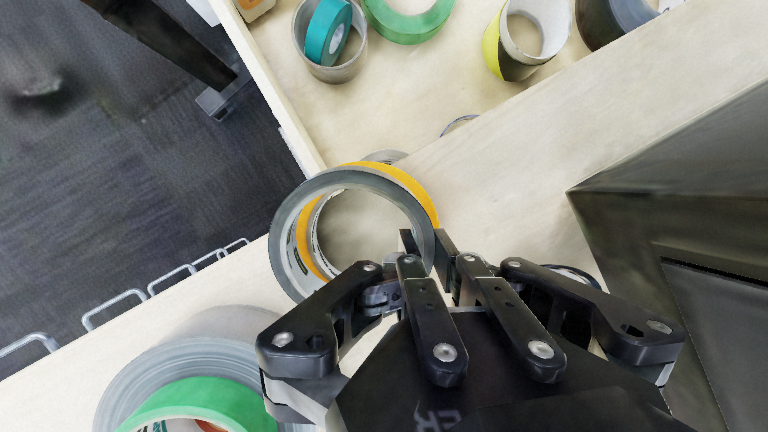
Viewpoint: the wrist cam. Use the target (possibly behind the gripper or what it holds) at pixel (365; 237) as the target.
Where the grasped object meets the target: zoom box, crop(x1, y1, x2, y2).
crop(230, 100, 520, 390)
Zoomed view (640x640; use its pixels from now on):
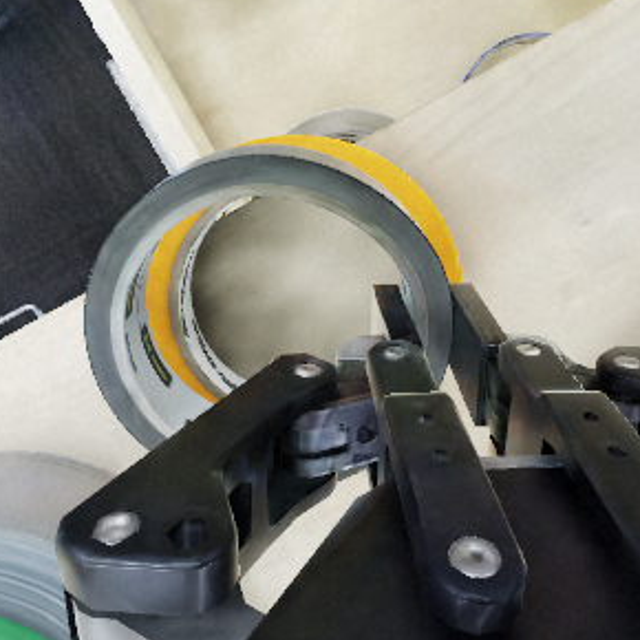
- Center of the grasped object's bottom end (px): (275, 305)
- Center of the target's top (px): (299, 302)
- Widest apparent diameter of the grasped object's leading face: 323 px
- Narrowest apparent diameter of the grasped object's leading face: 300 px
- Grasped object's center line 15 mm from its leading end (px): (273, 325)
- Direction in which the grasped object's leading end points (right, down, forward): [-0.06, -0.29, 0.95]
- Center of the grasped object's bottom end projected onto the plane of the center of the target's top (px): (276, 296)
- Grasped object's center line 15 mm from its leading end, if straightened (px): (274, 315)
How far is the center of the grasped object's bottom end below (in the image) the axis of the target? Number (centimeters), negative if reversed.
-0.23
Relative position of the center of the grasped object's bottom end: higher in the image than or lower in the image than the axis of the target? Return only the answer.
Higher
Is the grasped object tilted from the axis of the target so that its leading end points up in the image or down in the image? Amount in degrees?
10 degrees up
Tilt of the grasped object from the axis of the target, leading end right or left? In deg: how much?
1 degree right
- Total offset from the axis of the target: 0.75 cm
